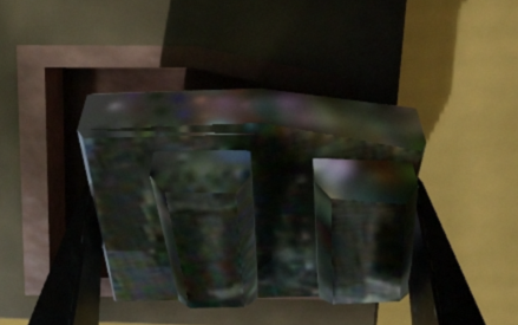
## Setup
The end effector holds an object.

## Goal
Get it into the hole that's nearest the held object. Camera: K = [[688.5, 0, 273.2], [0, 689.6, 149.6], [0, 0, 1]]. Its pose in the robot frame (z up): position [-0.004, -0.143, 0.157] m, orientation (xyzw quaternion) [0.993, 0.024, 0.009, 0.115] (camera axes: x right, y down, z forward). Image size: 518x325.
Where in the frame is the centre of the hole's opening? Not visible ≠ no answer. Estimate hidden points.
[184, 177]
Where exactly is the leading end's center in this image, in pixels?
[254, 180]
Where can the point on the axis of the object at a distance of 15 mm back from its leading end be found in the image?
[255, 243]
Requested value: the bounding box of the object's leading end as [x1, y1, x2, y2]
[88, 85, 414, 258]
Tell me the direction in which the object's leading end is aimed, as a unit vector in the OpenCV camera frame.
[-0.03, -0.66, 0.75]
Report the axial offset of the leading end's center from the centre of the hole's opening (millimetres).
10.7 mm
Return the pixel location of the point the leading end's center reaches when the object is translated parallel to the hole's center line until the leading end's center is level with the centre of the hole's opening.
[255, 166]
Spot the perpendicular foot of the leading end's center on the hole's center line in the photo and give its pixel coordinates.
[177, 193]
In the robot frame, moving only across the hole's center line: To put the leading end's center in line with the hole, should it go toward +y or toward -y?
-y
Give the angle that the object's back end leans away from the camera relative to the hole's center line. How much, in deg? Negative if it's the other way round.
27
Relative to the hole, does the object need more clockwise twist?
Yes.
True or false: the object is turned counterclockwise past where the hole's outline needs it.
True
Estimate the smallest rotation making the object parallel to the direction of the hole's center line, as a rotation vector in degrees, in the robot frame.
[-28, -3, 0]
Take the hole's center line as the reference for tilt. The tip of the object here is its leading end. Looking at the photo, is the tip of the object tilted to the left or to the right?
To the left.
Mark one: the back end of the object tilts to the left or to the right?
right
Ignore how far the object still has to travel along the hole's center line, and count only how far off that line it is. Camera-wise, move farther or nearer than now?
Farther
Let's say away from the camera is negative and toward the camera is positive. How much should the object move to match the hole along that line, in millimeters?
-5.7 mm
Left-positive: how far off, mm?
-12.9 mm
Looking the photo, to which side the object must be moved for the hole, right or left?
Left
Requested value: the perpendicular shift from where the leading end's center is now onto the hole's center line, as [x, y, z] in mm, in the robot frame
[-13.8, -3.0, 0.0]
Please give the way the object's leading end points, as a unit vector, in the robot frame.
[-0.04, 0.47, -0.88]
